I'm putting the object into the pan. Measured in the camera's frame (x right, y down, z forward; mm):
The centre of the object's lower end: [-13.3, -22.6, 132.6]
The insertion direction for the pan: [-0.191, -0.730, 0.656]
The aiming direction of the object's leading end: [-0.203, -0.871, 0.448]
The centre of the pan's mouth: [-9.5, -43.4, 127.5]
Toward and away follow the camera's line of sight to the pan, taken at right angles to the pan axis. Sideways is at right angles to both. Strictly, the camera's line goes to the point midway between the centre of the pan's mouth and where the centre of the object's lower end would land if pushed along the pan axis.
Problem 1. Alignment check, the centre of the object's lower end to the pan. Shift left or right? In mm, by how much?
8.3 mm right

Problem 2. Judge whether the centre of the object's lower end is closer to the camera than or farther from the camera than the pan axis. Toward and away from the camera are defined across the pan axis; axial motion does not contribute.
Farther

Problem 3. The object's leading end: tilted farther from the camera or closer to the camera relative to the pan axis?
Closer
